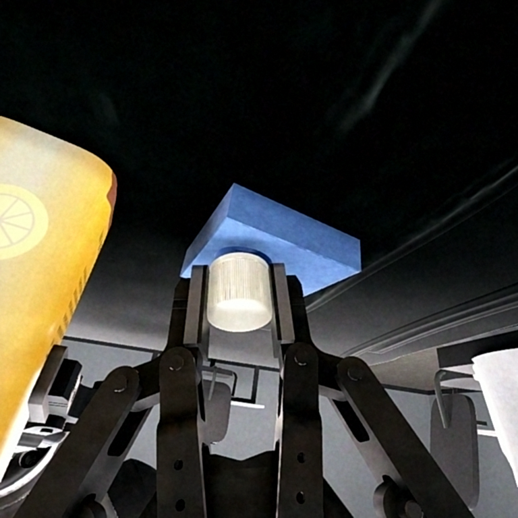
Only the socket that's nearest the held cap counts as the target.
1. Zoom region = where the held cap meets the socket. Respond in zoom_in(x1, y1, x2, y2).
zoom_in(130, 150, 320, 340)
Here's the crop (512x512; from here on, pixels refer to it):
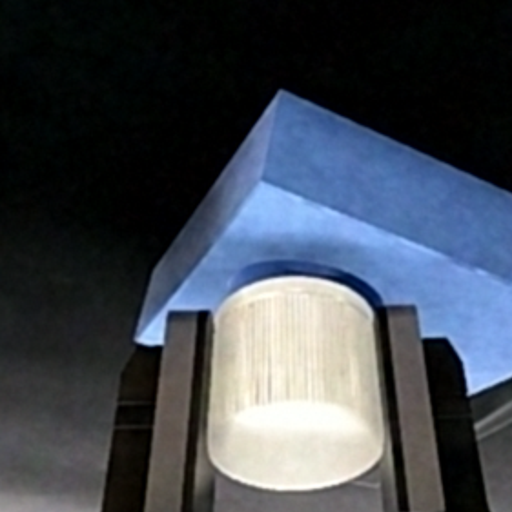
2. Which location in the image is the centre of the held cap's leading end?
(294, 327)
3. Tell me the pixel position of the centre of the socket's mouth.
(305, 300)
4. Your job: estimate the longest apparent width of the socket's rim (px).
158
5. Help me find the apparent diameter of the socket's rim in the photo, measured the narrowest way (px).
71
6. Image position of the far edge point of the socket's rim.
(300, 332)
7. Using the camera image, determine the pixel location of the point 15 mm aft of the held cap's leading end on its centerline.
(296, 398)
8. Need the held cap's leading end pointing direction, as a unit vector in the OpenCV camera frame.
[-0.06, -0.78, 0.63]
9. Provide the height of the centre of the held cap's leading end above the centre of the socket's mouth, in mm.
13.1
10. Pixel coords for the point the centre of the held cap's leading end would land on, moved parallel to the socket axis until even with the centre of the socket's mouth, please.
(305, 265)
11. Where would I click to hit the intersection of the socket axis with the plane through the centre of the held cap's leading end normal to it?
(295, 359)
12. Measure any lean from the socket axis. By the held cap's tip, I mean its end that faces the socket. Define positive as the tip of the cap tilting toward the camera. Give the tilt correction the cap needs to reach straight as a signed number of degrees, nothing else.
12
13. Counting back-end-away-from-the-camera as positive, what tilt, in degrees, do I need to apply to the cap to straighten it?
12 degrees
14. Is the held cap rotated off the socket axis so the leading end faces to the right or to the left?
left
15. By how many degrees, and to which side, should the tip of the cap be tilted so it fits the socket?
9° to the right
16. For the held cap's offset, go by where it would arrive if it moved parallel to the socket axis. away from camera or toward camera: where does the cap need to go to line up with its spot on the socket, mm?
away from camera, 14.6 mm
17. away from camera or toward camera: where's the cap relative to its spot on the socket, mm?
toward camera, 14.6 mm
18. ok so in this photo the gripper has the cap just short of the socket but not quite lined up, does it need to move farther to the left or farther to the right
farther to the right
